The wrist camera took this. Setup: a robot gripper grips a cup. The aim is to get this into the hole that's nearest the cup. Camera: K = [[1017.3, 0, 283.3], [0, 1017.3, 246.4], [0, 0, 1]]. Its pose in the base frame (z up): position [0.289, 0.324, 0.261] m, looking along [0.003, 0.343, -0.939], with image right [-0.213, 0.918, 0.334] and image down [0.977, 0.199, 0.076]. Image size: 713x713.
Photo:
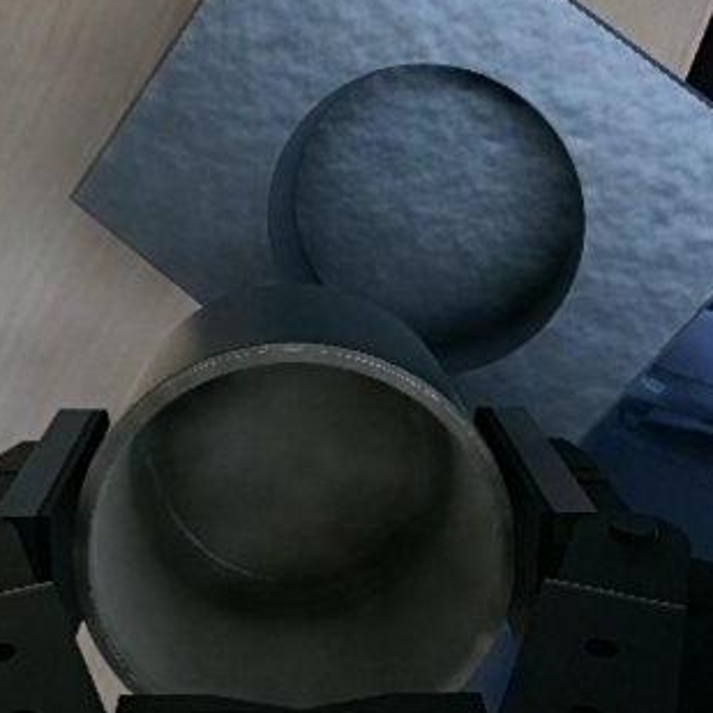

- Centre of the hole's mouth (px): (420, 224)
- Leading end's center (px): (291, 446)
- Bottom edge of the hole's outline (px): (416, 375)
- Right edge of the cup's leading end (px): (459, 447)
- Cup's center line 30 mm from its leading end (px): (293, 529)
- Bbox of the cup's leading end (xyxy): [122, 281, 459, 602]
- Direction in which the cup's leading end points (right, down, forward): [0.00, -0.18, 0.98]
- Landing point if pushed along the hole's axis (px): (330, 383)
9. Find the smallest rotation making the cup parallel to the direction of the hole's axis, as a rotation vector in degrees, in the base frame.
[14, 5, -1]
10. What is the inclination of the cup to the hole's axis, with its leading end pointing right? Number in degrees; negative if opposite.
-14
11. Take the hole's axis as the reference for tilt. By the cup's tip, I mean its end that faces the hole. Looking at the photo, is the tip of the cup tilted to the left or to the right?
To the left.
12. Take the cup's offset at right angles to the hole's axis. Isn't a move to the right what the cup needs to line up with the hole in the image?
Yes
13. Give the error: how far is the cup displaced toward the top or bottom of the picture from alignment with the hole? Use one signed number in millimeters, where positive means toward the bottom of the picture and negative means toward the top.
+32.0 mm
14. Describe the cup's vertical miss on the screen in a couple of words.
Too far down
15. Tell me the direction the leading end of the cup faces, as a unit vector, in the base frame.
[-0.17, 0.30, -0.94]
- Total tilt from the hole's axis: 14°
